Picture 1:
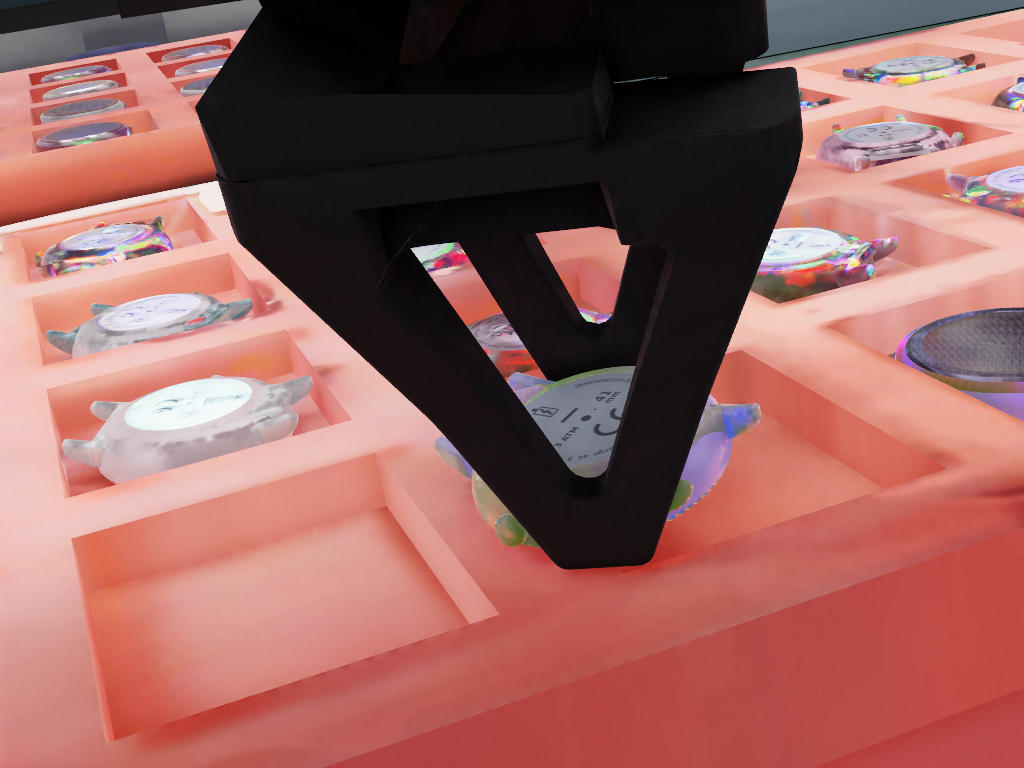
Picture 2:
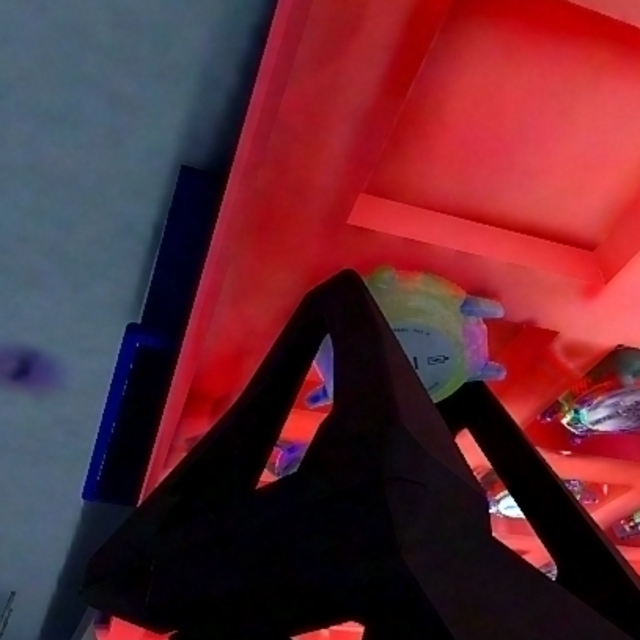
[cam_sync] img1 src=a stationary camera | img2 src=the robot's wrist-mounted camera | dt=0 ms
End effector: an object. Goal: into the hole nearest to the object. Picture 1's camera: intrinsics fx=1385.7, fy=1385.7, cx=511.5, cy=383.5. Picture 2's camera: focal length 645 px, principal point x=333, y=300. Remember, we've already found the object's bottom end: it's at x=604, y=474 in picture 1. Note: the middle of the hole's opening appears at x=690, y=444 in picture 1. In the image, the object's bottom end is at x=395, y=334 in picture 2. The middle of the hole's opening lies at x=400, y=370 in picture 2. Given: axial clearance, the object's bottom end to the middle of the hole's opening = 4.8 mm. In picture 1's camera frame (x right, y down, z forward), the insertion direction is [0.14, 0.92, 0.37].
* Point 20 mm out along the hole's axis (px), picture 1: x=679, y=338
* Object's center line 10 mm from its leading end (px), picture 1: x=589, y=423
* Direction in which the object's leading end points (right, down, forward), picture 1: [0.28, 0.85, 0.45]
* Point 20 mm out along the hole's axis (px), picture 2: x=407, y=433
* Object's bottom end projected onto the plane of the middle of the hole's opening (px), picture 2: x=393, y=319
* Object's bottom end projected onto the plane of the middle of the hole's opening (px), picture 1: x=608, y=500

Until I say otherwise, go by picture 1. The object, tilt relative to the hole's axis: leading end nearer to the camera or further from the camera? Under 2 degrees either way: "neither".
Further

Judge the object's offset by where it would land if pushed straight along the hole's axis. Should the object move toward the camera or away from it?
away

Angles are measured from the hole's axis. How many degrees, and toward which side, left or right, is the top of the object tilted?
8 degrees, left

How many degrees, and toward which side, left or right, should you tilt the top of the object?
8 degrees, right

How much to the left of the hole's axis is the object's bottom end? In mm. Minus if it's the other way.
14.9

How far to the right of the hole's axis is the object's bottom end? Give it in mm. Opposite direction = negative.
-14.9

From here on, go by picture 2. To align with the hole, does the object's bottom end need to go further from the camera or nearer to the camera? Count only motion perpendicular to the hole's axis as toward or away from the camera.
Further

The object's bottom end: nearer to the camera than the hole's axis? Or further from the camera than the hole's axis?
Nearer
